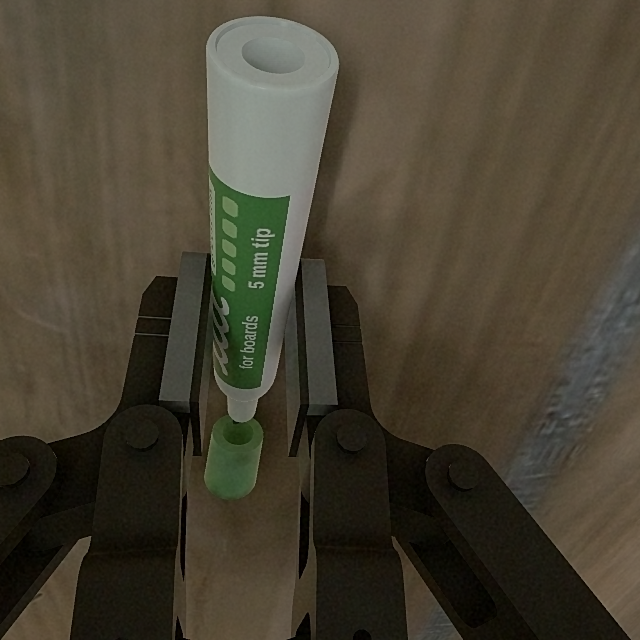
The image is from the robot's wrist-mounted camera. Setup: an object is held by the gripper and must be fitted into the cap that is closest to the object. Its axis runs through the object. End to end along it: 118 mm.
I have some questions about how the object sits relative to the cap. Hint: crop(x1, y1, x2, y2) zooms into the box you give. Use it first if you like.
crop(150, 320, 300, 470)
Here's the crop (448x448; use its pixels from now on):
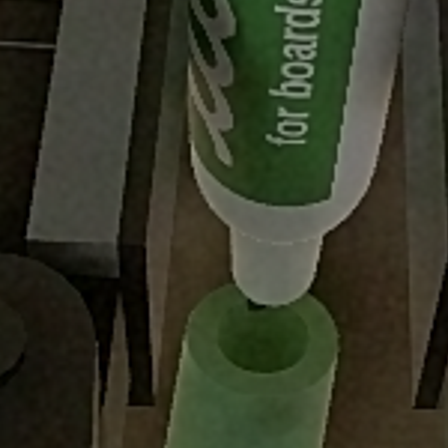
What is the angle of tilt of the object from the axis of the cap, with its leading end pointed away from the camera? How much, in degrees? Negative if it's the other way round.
+16
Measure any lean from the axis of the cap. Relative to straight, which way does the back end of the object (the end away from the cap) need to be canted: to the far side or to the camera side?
Far side
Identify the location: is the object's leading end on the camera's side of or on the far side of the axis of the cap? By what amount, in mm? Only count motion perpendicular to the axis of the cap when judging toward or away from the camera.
0.1 mm to the far side
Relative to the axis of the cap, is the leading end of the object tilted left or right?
Right
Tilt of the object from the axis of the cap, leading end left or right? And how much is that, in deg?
2 degrees right
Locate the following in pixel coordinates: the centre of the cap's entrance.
(262, 335)
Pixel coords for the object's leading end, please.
(262, 303)
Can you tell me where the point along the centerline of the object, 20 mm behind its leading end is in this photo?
(270, 209)
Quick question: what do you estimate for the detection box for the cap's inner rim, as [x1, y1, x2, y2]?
[215, 300, 309, 373]
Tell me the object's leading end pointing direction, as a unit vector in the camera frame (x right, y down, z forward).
[-0.15, 0.57, 0.81]
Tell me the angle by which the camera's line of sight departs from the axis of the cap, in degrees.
40
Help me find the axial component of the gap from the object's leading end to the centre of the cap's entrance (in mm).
4.7
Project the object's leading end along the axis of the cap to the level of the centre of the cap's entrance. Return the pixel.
(257, 334)
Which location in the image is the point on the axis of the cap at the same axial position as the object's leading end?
(268, 305)
